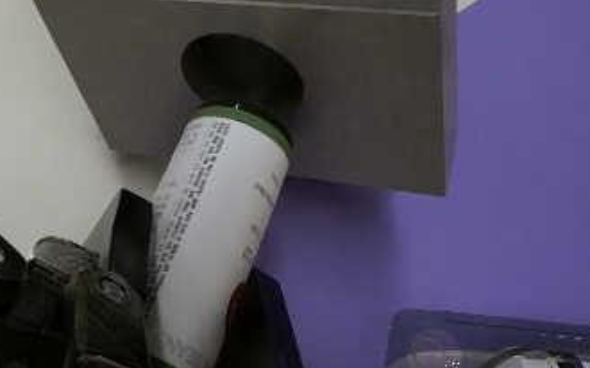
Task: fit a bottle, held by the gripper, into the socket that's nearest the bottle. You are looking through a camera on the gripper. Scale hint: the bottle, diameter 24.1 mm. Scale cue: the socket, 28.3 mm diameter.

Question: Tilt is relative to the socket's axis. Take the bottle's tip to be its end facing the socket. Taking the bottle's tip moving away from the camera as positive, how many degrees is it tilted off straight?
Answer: -5°
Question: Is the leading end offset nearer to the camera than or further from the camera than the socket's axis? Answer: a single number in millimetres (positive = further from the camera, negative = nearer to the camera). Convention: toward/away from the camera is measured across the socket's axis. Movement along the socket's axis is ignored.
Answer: 8.7
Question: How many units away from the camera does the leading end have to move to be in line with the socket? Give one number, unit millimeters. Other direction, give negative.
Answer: -8.7
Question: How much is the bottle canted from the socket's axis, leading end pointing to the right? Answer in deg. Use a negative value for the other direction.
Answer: 1
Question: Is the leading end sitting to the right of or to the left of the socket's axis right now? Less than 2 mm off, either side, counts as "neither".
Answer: right
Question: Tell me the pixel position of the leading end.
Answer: [246, 124]
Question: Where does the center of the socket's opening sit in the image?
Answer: [241, 80]
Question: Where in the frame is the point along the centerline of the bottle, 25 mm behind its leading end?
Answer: [206, 221]
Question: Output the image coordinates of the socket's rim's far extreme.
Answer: [227, 115]
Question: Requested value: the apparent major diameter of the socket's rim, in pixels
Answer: 130
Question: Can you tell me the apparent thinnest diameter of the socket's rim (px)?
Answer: 80
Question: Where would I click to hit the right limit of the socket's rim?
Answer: [301, 104]
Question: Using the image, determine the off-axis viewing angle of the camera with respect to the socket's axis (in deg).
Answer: 52
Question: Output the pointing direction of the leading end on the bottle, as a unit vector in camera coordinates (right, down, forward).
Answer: [0.35, -0.79, 0.51]
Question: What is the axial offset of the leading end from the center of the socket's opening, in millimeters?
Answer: 4.3
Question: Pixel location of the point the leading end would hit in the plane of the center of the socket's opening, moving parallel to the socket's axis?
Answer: [252, 110]
